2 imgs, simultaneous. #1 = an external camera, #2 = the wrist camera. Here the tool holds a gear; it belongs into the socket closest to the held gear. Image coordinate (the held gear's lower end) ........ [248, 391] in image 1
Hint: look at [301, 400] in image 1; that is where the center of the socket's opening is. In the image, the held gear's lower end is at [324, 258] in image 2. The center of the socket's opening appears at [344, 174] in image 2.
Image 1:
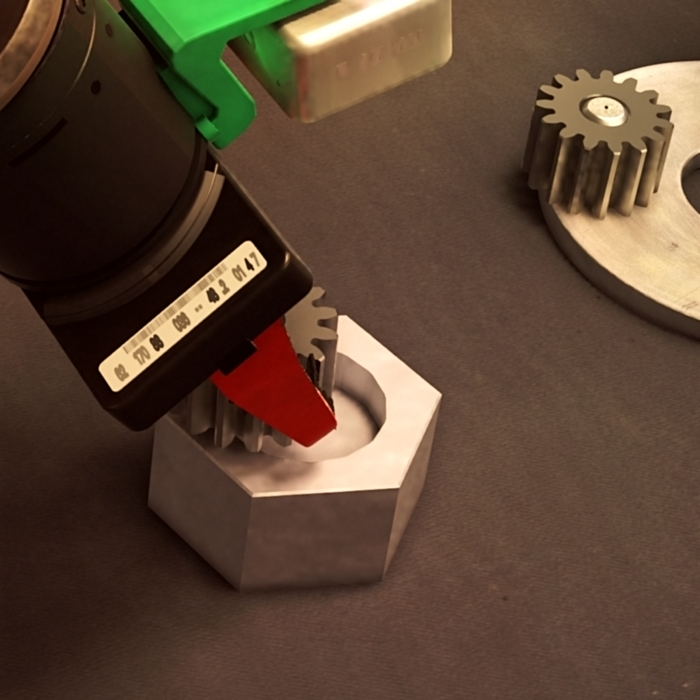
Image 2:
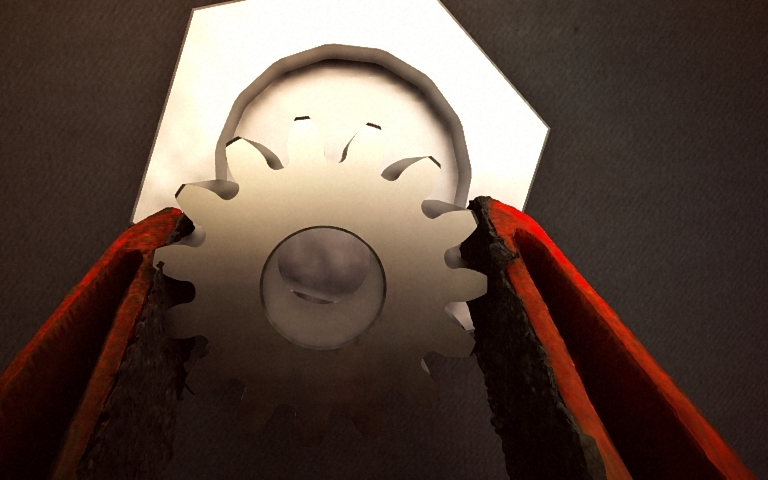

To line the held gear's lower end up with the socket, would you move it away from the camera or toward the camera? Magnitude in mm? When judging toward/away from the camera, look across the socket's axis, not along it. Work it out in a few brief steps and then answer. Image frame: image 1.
Leading end at [248, 391], socket at [301, 400]
Gap along the axis ≈ 4.9 mm
Pushed straight in, it lands at [246, 406]
Its miss has a component of 12.7 px toward the camera
Scale that way ≈ 2.68 px/mm
Offset = 12.7 / 2.68 = 4.7 mm
Answer: away, 4.7 mm

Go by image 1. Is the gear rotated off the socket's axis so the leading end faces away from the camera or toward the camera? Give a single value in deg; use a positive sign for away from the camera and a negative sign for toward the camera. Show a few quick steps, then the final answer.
If it were straight, the gear would be seen about 47° from end-on
It's seen about 45° from end-on
Its back end leans 47 - 45 = 2° toward the camera, so its leading end points away from the camera
Answer: 2

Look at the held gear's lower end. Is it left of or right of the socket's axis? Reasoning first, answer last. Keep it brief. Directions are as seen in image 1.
Leading end at [248, 391], socket at [301, 400]
Gap along the axis ≈ 4.9 mm
Pushed straight in, it lands at [246, 406]
Its miss has a component of 53.9 px left
Scale that way ≈ 3.94 px/mm
Offset = 53.9 / 3.94 = 13.7 mm
Answer: left

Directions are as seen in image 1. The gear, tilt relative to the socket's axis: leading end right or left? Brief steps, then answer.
Leading end at [248, 391]
10 mm back along its center line: [250, 363]
If it were straight, that would be at [251, 362]
The difference has a component of 1.5 px left
At about 4.02 px/mm, that's 1.5 / 4.02 = 0.4 mm
Its back end leans asin(0.4 / 10) = 2° that way, so its leading end points right
Answer: right

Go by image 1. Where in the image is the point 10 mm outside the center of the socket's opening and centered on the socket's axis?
[305, 371]

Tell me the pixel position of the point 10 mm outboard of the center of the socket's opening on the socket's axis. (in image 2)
[346, 171]

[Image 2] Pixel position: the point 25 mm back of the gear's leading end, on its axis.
[323, 288]

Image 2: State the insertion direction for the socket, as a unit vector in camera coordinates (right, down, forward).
[-0.08, -0.07, 0.99]

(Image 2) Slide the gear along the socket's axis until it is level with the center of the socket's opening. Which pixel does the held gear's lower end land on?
[324, 255]
